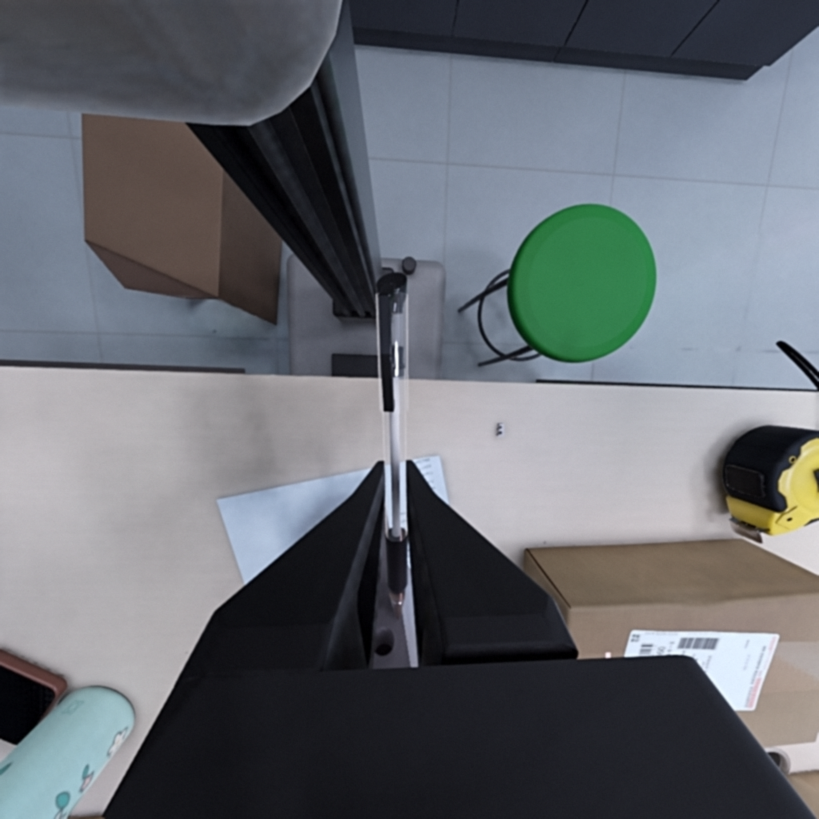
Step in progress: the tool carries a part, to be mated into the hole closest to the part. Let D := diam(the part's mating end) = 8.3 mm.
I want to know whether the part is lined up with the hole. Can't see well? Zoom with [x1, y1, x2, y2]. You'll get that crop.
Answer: [350, 580, 460, 690]
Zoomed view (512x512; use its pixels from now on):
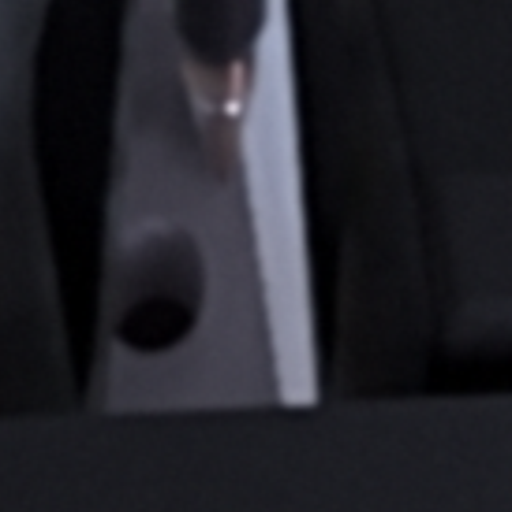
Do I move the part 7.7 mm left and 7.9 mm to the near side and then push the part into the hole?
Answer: No. Swing the part's tail end 13° to the near side, pivoting on its leading end. Then make that move, and slide it straight in.
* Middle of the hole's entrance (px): [153, 283]
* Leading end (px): [223, 183]
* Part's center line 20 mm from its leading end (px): [220, 44]
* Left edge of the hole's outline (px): [99, 288]
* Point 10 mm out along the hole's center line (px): [151, 239]
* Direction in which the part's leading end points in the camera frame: [0.00, 0.96, 0.26]
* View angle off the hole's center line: 20°
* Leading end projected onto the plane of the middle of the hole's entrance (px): [223, 189]
